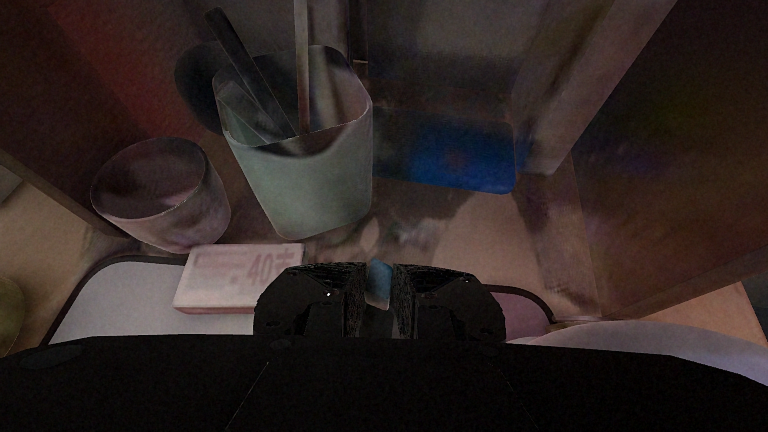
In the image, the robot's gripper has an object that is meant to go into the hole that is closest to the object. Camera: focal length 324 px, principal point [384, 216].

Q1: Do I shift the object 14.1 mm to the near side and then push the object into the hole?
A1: Not yet. Swing the object's upper end 4° to the near side, pivoting on its leading end. Then make that move, and slide it straight in.
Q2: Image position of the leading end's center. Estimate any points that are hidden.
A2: [379, 290]
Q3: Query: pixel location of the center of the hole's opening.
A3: [377, 321]
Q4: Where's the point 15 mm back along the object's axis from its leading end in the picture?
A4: [379, 277]
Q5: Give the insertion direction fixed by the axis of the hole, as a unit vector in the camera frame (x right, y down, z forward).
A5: [-0.02, 0.53, 0.85]
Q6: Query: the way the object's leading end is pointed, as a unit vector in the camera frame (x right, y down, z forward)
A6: [-0.03, 0.59, 0.81]
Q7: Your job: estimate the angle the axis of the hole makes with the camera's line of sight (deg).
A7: 14°
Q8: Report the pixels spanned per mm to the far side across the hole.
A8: 2.0
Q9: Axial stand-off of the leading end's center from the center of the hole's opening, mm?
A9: Hard to tell when looking along the axis: about 0 to 15 mm. A side view would help.
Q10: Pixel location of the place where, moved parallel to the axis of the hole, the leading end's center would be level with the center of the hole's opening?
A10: [379, 294]
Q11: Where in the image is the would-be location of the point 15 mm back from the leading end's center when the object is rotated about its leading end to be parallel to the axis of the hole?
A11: [379, 280]
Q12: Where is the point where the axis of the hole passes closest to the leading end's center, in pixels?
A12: [377, 318]
